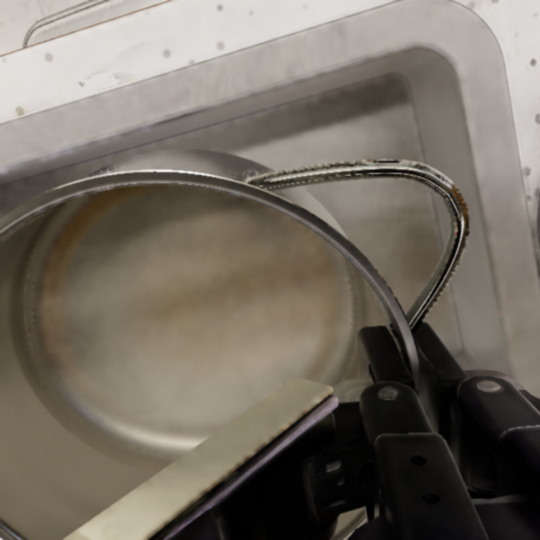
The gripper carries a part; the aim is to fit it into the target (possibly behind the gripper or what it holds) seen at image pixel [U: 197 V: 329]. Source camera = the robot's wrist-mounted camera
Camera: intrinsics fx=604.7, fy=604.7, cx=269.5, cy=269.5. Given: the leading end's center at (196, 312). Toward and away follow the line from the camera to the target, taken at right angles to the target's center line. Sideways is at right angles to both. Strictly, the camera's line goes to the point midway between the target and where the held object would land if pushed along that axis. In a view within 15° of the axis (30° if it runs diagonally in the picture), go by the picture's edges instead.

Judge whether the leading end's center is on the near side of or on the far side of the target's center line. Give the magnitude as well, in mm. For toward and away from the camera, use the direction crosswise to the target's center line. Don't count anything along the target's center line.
near side, 16 mm
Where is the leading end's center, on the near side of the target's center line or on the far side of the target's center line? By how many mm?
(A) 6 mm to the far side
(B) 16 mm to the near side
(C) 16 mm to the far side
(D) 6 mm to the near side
B
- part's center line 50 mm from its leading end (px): (178, 392)
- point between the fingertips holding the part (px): (394, 353)
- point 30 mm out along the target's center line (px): (179, 365)
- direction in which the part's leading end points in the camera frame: [-0.02, -0.38, 0.93]
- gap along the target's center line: 19 mm
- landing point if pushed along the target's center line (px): (207, 292)
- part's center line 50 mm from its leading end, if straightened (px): (157, 383)
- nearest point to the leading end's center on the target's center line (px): (186, 351)
